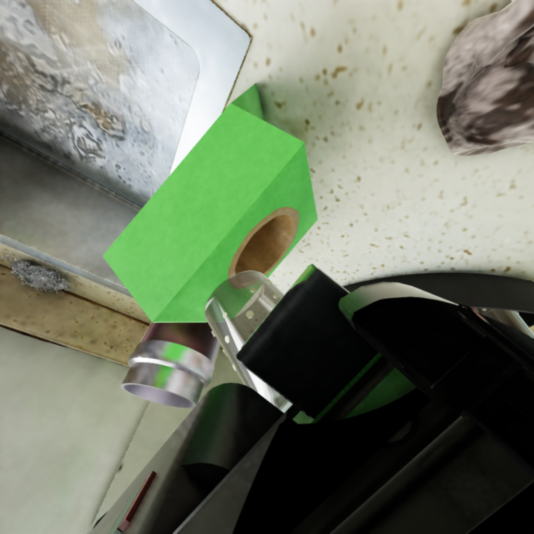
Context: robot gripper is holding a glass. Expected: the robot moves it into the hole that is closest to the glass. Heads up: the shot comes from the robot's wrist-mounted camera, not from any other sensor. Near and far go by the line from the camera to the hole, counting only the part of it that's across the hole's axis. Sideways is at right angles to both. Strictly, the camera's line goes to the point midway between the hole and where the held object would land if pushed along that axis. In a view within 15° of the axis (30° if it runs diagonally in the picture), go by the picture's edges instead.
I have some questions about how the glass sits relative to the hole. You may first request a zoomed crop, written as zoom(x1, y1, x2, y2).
zoom(90, 160, 360, 430)
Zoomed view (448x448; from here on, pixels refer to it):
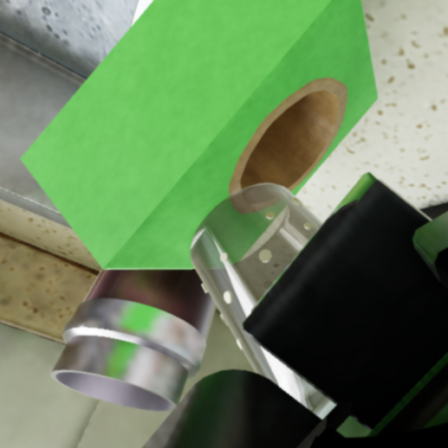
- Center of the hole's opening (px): (293, 150)
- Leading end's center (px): (243, 227)
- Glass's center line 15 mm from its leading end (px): (266, 256)
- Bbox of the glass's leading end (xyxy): [189, 181, 289, 270]
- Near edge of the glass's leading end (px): (212, 208)
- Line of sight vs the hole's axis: 66.0°
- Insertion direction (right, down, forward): [-0.71, -0.61, 0.36]
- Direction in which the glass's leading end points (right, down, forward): [-0.60, -0.59, 0.53]
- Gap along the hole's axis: 4 mm
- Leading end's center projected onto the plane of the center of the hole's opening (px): (235, 220)
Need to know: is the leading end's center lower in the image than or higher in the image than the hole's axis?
Lower
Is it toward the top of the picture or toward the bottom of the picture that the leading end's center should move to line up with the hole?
Up
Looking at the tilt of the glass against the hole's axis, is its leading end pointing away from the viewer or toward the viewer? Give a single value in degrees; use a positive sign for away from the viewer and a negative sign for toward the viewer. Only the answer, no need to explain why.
10.7
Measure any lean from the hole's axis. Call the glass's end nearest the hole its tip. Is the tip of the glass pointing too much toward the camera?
No
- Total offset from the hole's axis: 33 mm
